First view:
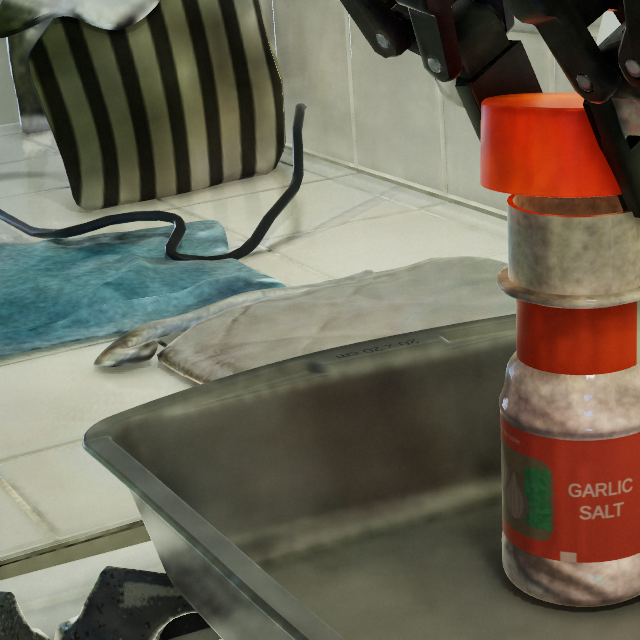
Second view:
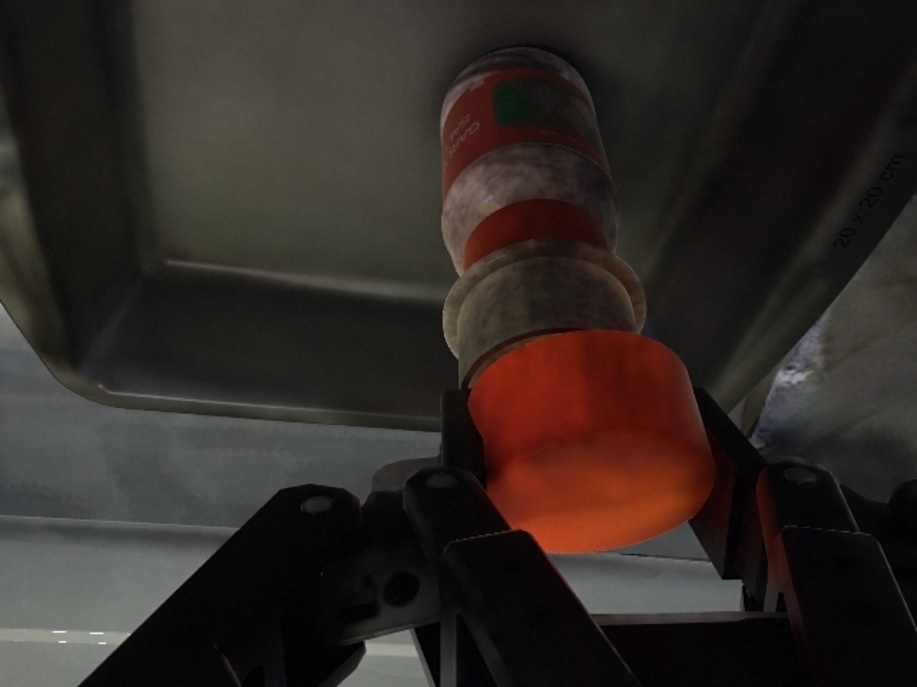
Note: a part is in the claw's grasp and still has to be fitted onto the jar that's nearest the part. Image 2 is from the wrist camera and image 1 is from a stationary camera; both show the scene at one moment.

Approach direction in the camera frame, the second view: [-0.03, -0.70, 0.71]
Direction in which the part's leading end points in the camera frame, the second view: [-0.06, -0.77, 0.64]
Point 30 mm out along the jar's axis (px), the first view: (578, 85)
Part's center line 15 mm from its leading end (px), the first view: (563, 128)
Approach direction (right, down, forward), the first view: [0.07, 0.95, 0.31]
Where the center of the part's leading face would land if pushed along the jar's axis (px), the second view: (574, 387)
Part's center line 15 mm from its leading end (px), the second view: (589, 466)
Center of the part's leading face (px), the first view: (562, 184)
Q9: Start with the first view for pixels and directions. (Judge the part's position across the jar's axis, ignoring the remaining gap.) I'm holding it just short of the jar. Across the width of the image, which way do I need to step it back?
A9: To the right.
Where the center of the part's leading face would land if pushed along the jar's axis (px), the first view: (562, 197)
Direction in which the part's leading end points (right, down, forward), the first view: [0.01, 0.97, 0.23]
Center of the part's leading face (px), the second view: (577, 400)
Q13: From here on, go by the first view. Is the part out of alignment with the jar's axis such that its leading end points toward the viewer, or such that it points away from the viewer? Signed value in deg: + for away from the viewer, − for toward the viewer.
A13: -5
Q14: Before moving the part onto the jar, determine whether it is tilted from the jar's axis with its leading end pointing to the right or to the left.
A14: Left
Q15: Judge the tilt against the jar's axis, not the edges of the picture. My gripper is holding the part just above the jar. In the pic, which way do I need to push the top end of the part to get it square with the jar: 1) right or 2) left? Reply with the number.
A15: 2
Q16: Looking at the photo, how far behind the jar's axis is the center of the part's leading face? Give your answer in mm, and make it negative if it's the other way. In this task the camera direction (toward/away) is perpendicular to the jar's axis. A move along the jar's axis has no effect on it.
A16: 0.8
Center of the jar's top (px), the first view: (579, 197)
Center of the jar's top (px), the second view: (554, 396)
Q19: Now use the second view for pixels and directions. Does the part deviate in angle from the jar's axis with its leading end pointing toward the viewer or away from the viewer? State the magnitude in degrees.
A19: 6° toward
